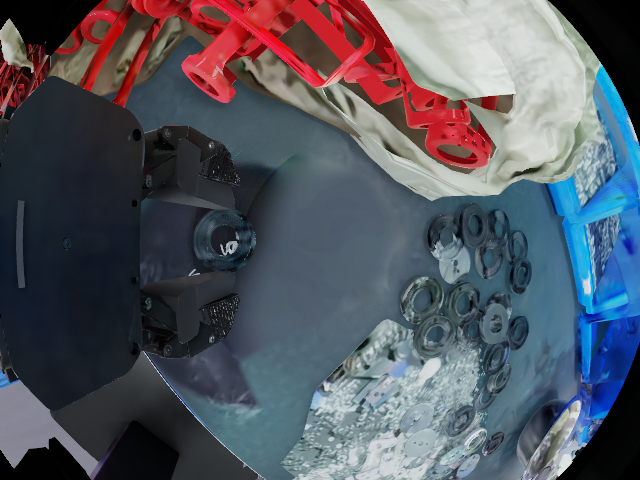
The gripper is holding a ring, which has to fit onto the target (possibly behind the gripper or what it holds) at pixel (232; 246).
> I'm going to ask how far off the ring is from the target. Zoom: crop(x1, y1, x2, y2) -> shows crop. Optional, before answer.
crop(190, 210, 290, 310)
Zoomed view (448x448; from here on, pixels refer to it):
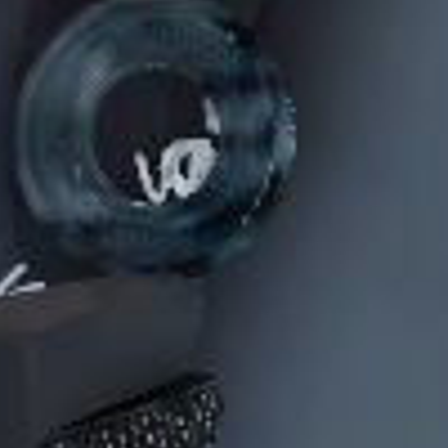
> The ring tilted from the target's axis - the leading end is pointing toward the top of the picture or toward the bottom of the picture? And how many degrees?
Can't tell exactly from this view: somewhere between 4° up and 26° down. I'd look again from closer, or from another side.
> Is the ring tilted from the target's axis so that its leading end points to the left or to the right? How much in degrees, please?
Hard to tell from this view: somewhere between 14° left and 16° right. A closer look or another angle would help.
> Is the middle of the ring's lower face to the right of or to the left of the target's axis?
left
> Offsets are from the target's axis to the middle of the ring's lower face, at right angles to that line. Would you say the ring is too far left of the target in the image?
Yes
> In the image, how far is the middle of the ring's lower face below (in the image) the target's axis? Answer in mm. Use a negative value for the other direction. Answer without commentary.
-5
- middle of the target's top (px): (189,165)
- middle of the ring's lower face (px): (157,136)
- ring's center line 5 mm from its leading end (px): (150,135)
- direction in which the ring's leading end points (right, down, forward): [-0.13, 0.02, 0.99]
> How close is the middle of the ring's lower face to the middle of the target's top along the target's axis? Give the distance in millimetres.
Hard to tell when looking along the axis: roughly 0 to 7 mm. A side view would settle it.
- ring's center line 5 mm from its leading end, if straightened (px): (152,135)
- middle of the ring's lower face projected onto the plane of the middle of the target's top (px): (160,136)
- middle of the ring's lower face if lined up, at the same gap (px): (186,165)
